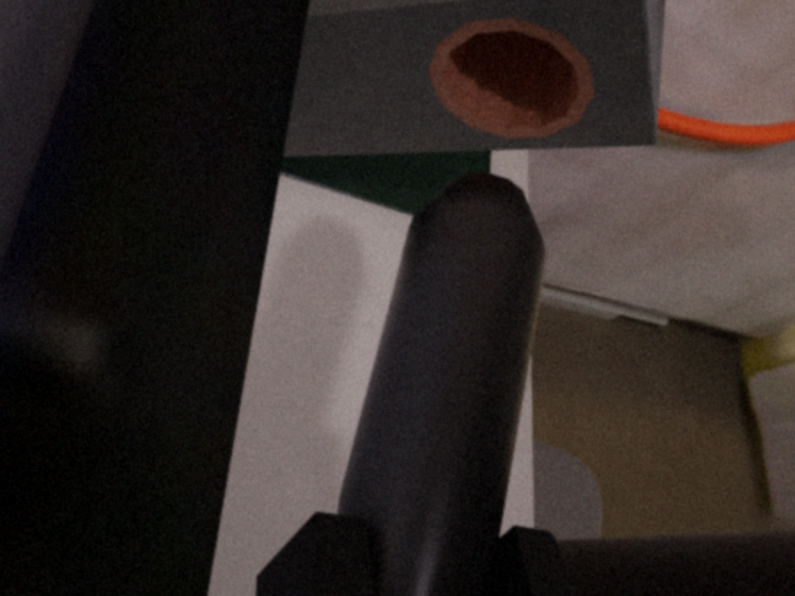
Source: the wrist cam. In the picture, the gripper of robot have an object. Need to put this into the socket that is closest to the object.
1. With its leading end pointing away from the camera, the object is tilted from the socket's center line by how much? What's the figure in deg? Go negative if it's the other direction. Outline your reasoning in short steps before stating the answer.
If it were straight, the object would be seen about 55° from end-on
It's seen about 57° from end-on
Its tail end leans 57 - 55 = 2° further from the camera, so its leading end points nearer to the camera
Answer: -2
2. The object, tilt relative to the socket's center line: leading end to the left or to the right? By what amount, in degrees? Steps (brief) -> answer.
Leading end at x=487, y=195
50 mm back along its center line: x=423, y=489
If it were straight, that would be at x=425, y=487
The difference has a component of 1.3 px to the left
At about 7.18 px/mm, that's 1.3 / 7.18 = 0.2 mm
Its tail end leans asin(0.2 / 50) = 0° that way
Answer: 0 deg
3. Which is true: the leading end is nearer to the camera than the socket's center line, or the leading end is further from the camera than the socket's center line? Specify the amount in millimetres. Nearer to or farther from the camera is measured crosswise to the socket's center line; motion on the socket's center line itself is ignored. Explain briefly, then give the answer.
Leading end at x=487, y=195, socket at x=510, y=84
Gap along the axis ≈ 19.9 mm
Pushed straight in, it lands at x=505, y=110
Its miss has a component of 26.6 px further from the camera
Scale that way ≈ 3.77 px/mm
Offset = 26.6 / 3.77 = 7.1 mm
Answer: Further, 7.1 mm
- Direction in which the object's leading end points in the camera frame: [0.20, -0.86, 0.47]
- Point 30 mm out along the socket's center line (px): x=481, y=222
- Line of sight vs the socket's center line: 46 deg
